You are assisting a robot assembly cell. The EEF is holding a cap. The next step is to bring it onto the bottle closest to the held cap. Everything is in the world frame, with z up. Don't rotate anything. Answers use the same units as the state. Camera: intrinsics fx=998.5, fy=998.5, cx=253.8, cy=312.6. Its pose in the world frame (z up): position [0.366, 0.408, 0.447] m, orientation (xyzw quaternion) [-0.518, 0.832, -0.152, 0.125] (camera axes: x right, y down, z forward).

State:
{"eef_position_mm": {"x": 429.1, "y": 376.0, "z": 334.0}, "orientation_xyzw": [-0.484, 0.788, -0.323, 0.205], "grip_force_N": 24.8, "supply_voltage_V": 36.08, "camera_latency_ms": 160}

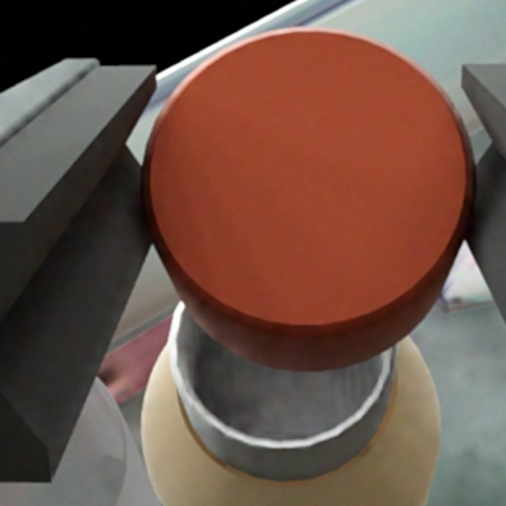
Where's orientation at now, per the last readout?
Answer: [-0.484, 0.788, -0.323, 0.205]

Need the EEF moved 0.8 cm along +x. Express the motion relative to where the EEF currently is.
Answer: {"x": 8.0, "y": 0.0, "z": 0.0}

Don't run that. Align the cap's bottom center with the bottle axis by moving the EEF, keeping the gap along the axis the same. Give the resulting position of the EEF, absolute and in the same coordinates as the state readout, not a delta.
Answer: {"x": 424.1, "y": 382.9, "z": 334.0}
